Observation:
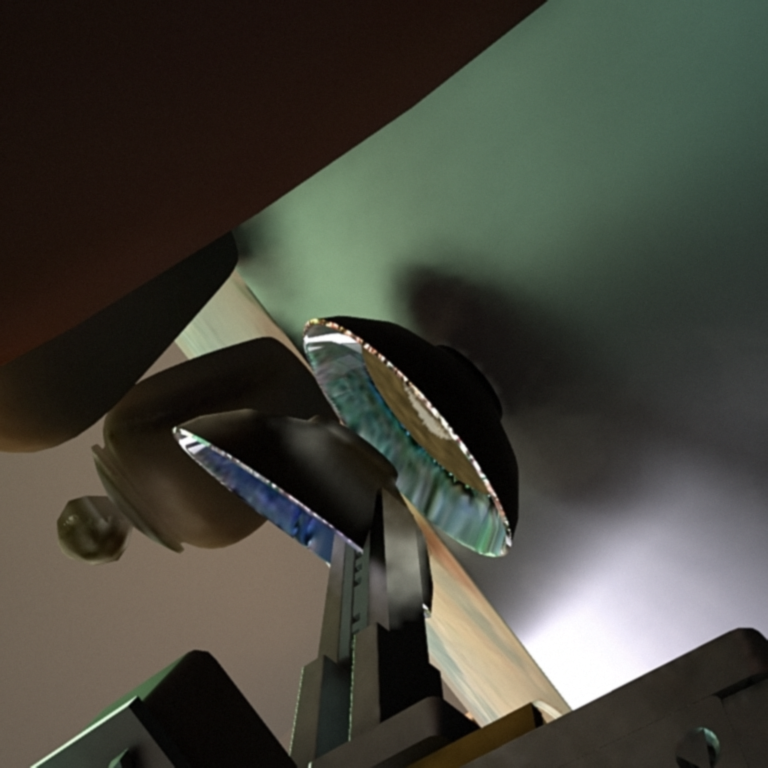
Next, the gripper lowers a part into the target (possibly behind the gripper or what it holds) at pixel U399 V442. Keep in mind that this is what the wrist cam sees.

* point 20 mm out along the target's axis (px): (345, 488)
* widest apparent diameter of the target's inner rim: 290 px
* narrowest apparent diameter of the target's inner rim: 75 px
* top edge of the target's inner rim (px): (307, 334)
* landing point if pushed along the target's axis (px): (382, 424)

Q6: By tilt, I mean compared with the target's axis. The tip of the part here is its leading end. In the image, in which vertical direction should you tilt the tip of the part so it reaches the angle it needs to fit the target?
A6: Down

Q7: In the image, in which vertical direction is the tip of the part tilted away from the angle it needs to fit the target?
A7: Up
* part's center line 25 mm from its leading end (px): (302, 520)
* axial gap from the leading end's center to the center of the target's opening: 1.0 cm
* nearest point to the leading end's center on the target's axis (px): (372, 465)
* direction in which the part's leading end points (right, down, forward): [0.56, -0.77, 0.30]
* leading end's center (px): (355, 447)
